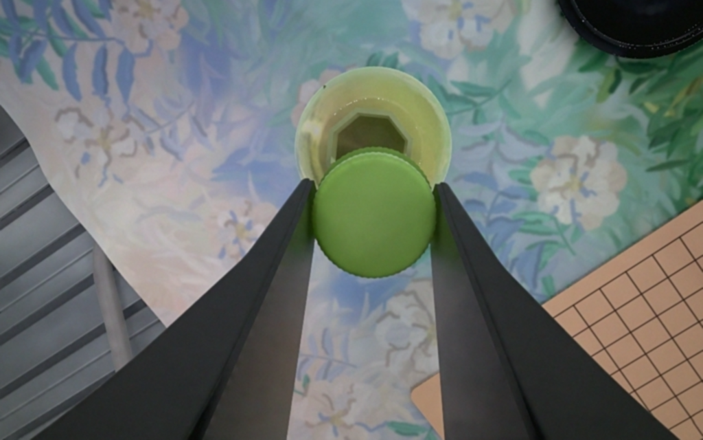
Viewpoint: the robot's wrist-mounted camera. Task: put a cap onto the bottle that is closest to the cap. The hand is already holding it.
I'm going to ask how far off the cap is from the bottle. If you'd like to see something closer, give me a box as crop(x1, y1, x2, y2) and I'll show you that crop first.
crop(230, 40, 510, 320)
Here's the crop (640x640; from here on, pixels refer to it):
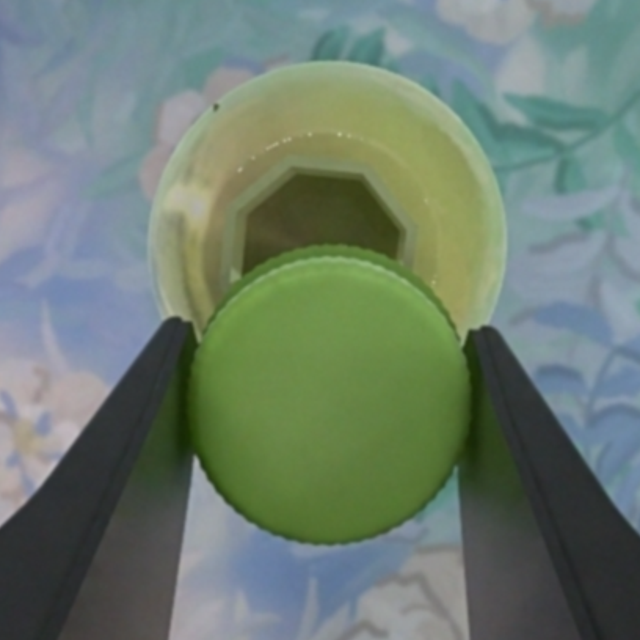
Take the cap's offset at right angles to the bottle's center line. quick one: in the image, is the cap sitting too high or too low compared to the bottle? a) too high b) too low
b
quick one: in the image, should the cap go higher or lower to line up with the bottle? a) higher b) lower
a
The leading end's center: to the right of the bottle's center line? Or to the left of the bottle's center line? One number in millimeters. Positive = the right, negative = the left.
1.7
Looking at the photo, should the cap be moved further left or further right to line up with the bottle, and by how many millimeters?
Further left, 1.7 mm
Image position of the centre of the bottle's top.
[318, 256]
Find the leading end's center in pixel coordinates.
[328, 383]
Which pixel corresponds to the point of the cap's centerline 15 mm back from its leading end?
[328, 404]
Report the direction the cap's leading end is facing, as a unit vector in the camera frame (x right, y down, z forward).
[0.05, -0.18, 0.98]
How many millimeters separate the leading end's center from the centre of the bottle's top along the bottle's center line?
Unclear when looking along the axis: roughly 7 to 21 mm. A look from the side would settle it.
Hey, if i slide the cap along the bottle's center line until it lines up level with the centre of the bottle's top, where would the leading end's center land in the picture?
[329, 370]
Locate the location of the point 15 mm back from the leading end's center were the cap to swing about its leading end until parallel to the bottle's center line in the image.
[327, 403]
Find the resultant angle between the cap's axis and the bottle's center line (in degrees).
1°
